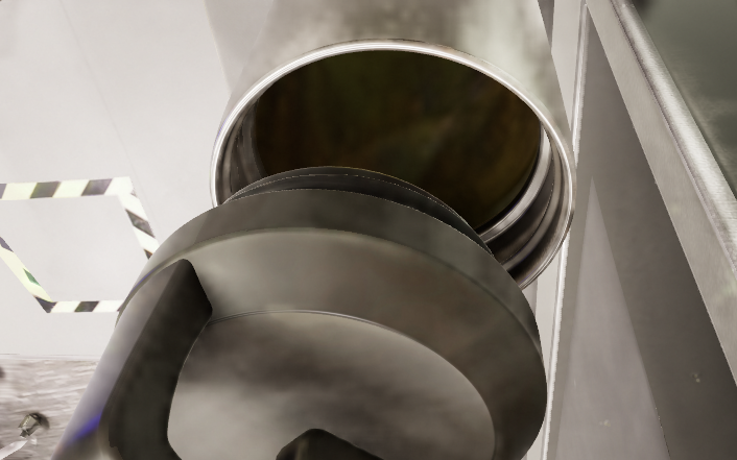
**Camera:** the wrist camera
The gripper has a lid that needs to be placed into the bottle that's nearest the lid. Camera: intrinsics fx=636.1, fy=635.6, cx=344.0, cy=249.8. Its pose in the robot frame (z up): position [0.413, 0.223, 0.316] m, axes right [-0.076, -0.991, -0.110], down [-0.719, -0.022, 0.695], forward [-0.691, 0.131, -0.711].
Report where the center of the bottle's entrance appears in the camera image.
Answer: (386, 211)
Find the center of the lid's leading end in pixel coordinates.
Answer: (344, 289)
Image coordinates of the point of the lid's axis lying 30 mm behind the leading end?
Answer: (323, 405)
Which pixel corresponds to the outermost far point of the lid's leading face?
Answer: (334, 384)
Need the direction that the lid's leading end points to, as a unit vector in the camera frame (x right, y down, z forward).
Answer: [0.12, -0.62, 0.77]
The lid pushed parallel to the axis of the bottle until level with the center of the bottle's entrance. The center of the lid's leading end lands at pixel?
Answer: (348, 258)
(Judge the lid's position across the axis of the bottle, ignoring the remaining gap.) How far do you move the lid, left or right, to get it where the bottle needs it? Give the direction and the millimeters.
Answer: 6.6 mm right
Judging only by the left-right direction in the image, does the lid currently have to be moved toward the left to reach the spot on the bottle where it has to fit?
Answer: No
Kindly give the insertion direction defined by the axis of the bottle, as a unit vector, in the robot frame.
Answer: [0.00, 0.00, -1.00]
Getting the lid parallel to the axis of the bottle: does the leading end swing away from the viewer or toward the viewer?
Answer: toward
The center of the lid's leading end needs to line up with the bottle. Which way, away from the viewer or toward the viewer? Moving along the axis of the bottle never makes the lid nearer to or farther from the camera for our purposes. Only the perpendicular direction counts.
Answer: toward
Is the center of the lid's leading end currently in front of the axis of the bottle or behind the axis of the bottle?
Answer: behind
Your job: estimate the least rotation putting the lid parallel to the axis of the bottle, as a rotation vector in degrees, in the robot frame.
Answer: [0, -6, 0]
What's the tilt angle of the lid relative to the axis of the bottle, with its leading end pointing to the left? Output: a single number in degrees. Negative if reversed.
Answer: -1.1
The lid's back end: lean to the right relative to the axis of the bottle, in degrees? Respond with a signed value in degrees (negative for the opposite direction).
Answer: -1.1
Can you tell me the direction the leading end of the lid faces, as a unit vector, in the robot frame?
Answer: [-0.10, -0.01, -1.00]
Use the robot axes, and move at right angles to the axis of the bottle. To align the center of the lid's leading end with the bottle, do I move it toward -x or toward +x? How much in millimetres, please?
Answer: +x, 13.9 mm
